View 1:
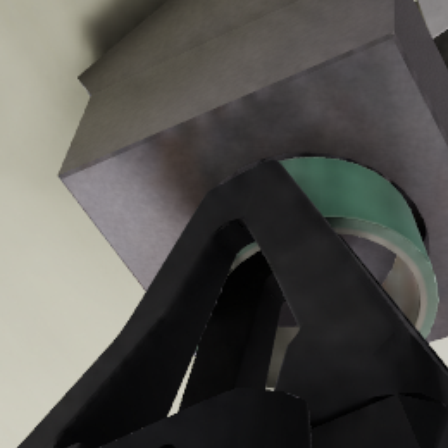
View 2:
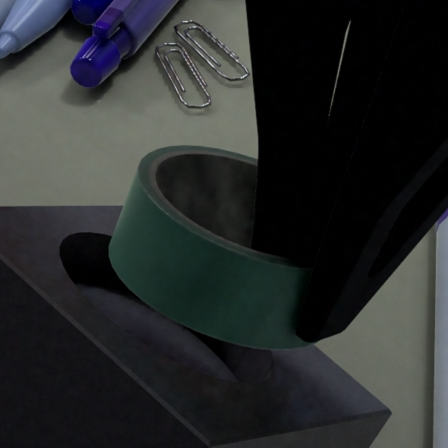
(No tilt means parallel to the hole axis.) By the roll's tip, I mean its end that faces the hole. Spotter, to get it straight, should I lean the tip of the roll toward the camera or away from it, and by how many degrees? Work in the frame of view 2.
Toward the camera, 7°
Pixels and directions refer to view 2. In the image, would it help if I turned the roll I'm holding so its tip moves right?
No
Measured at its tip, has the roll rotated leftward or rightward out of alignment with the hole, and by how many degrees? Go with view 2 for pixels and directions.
Rightward, 10°
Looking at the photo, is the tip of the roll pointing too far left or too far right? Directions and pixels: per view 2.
It's pointing too far right.
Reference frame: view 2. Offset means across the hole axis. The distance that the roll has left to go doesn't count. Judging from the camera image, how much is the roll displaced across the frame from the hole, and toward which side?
6.0 mm toward the right
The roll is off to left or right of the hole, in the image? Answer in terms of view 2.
Right
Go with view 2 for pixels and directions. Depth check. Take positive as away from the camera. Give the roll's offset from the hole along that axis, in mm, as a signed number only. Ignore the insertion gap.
-5.6
